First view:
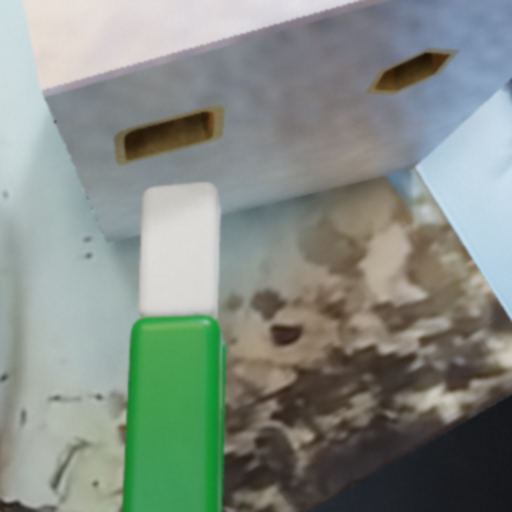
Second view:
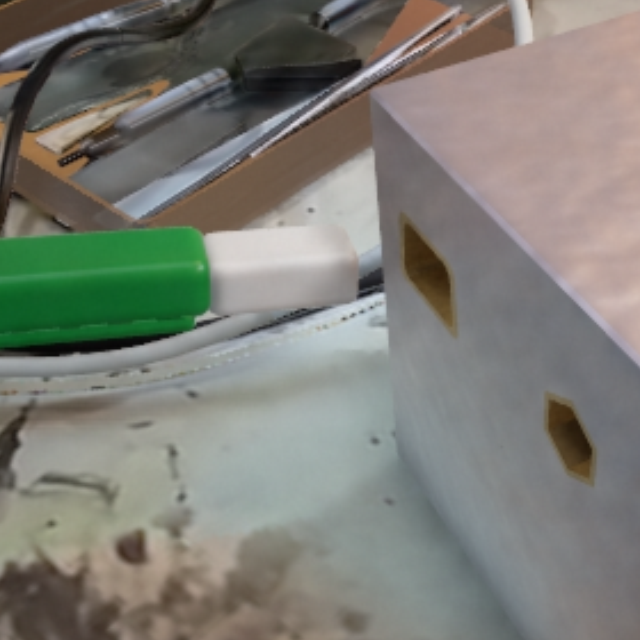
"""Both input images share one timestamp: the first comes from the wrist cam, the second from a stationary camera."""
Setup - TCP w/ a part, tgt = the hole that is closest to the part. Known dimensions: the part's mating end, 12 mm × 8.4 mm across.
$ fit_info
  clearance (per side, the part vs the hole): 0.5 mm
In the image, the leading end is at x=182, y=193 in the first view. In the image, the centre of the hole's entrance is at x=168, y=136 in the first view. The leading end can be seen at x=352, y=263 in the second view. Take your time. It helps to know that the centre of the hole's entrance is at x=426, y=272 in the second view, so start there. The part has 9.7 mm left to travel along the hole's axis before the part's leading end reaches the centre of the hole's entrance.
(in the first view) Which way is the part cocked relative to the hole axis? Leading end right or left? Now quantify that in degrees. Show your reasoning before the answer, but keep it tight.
Leading end at x=182, y=193
30 mm back along its center line: x=174, y=421
If it were straight, that would be at x=225, y=417
The difference has a component of 49.0 px left
At about 7.78 px/mm, that's 49.0 / 7.78 = 6.3 mm
Its back end leans asin(6.3 / 30) = 12° that way, so its leading end points right
=> right, 12°
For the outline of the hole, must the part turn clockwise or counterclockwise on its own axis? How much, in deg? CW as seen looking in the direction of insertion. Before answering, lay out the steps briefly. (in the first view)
Across its leading end, its midline runs from x=145, y=196 to x=219, y=190
Matched to the hole, that would run from x=145, y=194 to x=219, y=192
So it's rolled about 8° counterclockwise
=> clockwise, 8°
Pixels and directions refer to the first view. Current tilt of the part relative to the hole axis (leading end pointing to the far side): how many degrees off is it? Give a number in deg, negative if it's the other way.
9
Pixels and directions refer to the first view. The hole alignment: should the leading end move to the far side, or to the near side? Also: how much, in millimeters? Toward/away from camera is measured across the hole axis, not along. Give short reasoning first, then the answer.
The first view: leading end at x=182, y=193, hole at x=168, y=136
The second view: leading end at x=352, y=263, hole at x=426, y=272
Let g be the gap along the axis, d the offset away from the first view's camera, and s the offset to the right in the first view
s ≈ 0.3 mm
In the first view it looks 7.0 mm out along the axis: 0.93 g + 0.38 d = 7.0
In the second view it looks -4.0 mm across the axis (down is positive): 0.8 d + 0.6 s = -4.0
Solving: g = 9.7 mm, d = -5.2 mm
=> far side, 5.2 mm
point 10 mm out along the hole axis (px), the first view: x=182, y=207
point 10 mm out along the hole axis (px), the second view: x=354, y=298
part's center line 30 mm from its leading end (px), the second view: x=91, y=283
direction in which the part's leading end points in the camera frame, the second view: [0.97, -0.08, 0.25]
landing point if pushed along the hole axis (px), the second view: x=424, y=237
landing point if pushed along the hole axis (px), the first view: x=167, y=119
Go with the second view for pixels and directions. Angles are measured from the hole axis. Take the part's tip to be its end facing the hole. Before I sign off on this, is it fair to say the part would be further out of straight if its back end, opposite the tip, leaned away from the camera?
Yes
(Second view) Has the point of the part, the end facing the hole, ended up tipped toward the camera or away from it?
Toward the camera
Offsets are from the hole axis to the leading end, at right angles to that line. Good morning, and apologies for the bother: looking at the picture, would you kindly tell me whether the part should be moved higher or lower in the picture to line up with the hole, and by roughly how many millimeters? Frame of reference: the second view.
Lower, by 4.1 mm
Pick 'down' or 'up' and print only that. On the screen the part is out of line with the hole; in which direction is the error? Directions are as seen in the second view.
up
